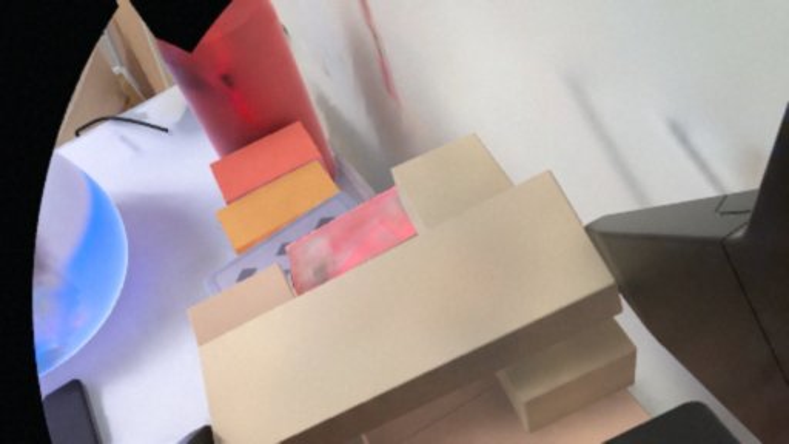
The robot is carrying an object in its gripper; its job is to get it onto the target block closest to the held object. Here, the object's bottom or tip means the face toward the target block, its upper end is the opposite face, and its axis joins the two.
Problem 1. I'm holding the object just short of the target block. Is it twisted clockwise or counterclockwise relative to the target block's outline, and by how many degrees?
Clockwise, 10 degrees.

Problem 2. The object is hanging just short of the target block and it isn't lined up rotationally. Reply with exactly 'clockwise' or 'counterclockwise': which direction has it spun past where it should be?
clockwise

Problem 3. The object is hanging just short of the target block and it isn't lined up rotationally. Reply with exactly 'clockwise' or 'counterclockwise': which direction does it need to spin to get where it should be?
counterclockwise

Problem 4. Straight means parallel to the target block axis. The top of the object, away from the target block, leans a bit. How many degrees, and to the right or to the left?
12° to the left

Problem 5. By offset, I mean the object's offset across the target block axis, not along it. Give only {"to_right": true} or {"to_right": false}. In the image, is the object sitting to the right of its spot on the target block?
{"to_right": true}

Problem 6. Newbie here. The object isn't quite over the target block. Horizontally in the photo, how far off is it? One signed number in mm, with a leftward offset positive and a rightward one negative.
-1.7 mm

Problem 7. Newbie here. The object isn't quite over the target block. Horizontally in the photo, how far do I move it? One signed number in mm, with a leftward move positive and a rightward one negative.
+1.7 mm

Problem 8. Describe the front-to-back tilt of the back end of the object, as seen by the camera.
Leaning toward the camera

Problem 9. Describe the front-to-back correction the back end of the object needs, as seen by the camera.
Leaning away from the camera

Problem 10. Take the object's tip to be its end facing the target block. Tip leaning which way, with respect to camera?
Away from the camera.

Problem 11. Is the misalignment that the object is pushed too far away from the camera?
No

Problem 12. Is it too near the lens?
Yes

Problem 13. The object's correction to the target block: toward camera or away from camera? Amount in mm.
Away from camera, 8.3 mm.
